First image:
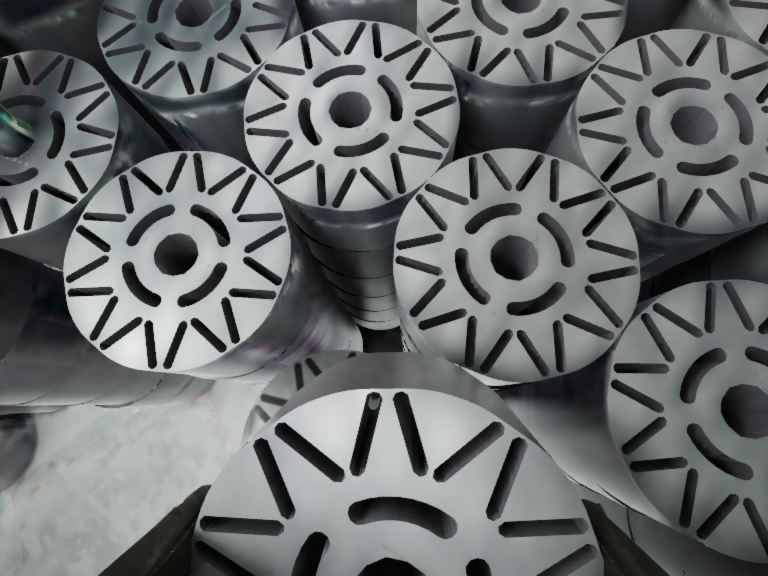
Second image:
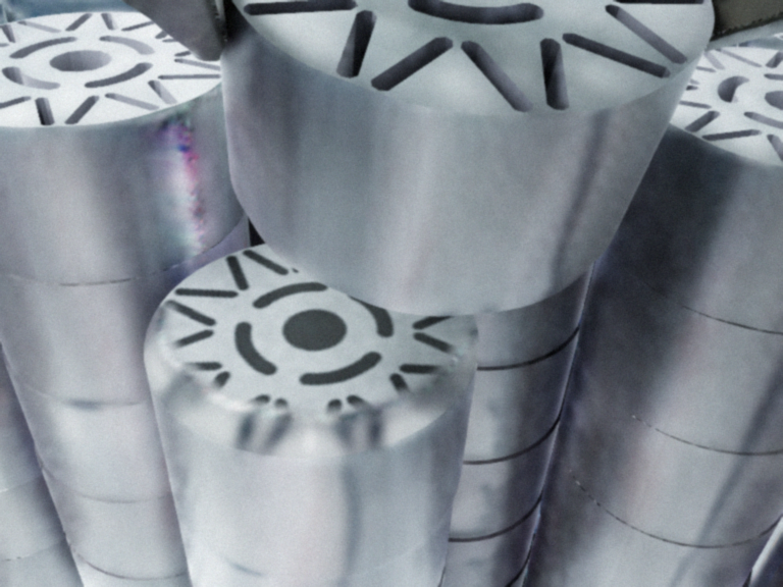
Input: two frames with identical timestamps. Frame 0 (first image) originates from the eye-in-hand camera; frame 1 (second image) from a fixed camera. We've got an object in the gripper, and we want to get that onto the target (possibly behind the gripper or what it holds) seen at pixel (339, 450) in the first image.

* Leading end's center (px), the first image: [395, 490]
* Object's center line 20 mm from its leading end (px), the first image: [394, 532]
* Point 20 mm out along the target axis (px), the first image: [329, 458]
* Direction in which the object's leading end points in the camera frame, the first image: [0.05, -0.01, 1.00]
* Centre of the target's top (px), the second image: [314, 329]
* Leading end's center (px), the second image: [428, 159]
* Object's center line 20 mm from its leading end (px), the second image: [444, 71]
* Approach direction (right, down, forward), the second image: [-0.04, 0.79, 0.61]
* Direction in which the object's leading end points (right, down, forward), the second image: [-0.10, 0.61, 0.78]
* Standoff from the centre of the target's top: 43.6 mm
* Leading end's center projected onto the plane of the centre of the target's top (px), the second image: [415, 332]
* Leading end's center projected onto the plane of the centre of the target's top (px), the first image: [399, 465]
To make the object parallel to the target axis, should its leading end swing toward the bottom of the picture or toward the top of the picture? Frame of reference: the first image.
Down
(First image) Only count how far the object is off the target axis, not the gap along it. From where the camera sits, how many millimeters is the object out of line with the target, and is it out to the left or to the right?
22.3 mm, to the right
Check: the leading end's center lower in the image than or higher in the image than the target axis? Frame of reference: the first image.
Lower
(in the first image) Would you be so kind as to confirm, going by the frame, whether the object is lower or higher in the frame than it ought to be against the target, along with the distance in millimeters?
Lower, 4.7 mm
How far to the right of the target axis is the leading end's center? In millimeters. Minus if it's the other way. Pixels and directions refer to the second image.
22.8
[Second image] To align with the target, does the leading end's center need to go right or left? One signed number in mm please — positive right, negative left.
-22.8
